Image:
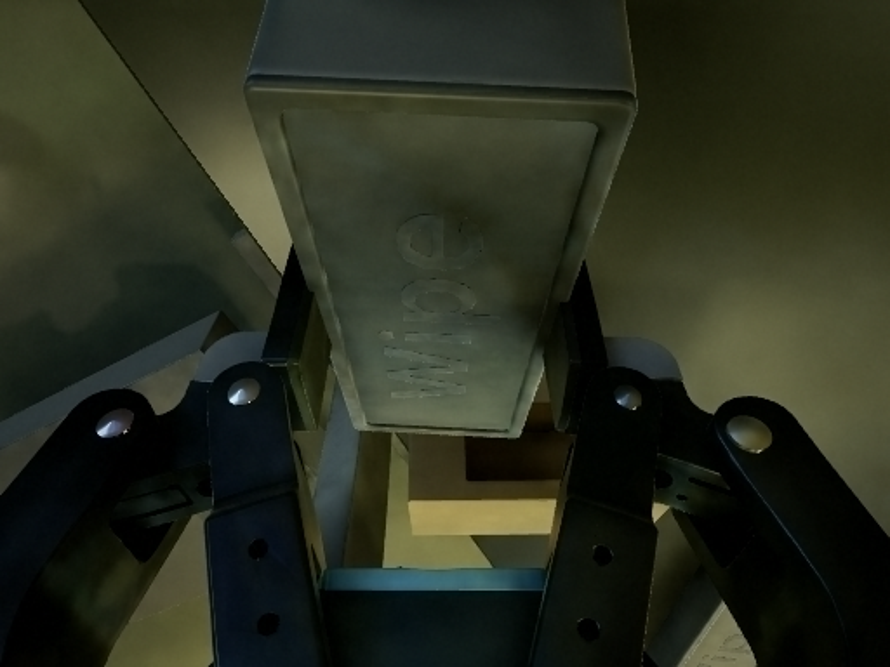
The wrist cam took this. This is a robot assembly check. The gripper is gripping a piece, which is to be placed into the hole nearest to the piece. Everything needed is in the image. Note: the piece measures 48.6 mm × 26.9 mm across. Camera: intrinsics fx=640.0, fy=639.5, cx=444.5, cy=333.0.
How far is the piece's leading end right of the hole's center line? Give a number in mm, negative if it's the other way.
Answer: -34

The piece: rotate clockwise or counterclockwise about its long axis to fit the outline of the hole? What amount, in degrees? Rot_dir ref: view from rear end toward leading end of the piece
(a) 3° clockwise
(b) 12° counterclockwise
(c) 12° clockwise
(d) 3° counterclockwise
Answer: d

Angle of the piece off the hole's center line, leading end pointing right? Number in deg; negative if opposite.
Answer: -1

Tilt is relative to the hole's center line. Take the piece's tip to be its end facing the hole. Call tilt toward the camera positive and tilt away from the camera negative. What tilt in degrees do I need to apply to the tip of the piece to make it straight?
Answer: +4°

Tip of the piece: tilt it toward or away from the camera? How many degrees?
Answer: Toward, 4°

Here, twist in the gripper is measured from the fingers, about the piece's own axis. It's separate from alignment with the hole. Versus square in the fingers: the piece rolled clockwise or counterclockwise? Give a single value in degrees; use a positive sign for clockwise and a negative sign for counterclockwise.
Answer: +3
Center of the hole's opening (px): (537, 439)
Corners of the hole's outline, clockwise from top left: (463, 402), (604, 401), (617, 479), (465, 481)
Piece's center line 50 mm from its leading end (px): (440, 310)
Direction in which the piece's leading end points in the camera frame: [-0.01, 0.47, 0.88]
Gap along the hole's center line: 33 mm
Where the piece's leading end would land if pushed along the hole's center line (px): (439, 435)
